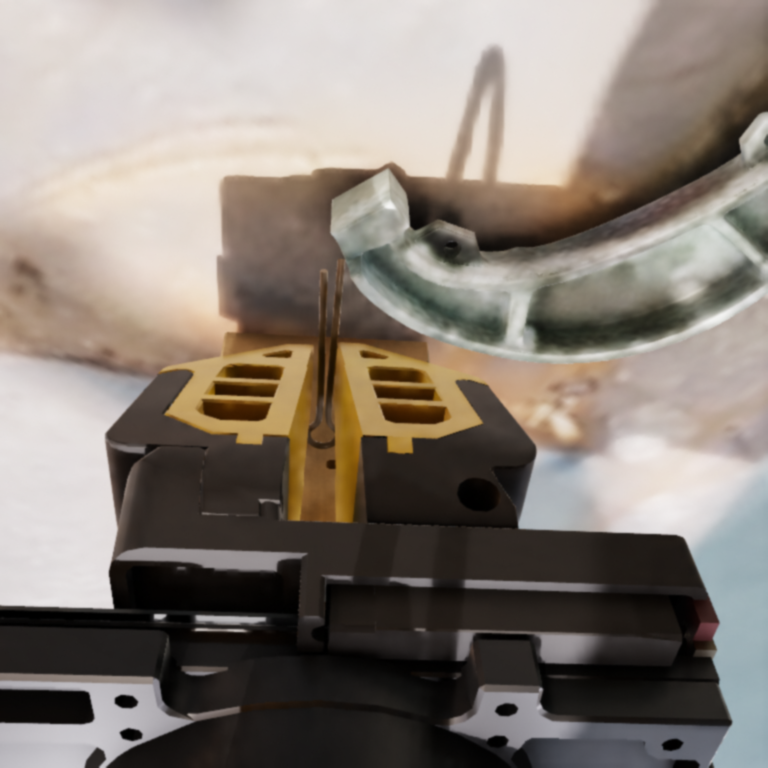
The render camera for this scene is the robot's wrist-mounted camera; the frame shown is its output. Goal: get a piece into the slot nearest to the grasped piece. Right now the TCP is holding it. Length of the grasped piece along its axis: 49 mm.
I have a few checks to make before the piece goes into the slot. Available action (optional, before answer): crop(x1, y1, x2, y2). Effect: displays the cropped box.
crop(220, 340, 380, 500)
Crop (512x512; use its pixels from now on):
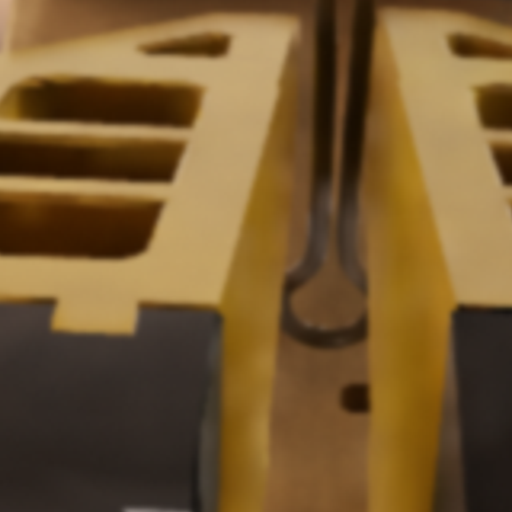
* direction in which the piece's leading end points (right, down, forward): [-0.08, 0.79, 0.61]
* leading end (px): [326, 347]
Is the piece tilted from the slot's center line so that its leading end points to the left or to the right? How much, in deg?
0 degrees
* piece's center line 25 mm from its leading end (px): [341, 61]
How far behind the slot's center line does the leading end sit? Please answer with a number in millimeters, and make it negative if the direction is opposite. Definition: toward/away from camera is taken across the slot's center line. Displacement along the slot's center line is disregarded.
0
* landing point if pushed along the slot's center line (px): [324, 393]
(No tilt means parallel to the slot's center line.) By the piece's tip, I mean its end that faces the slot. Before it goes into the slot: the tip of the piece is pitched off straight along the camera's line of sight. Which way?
Toward the lens
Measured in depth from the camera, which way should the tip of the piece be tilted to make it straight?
Away from the camera
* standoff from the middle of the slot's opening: 5 mm
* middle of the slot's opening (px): [406, 399]
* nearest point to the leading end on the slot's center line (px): [409, 353]
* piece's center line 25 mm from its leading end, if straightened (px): [341, 68]
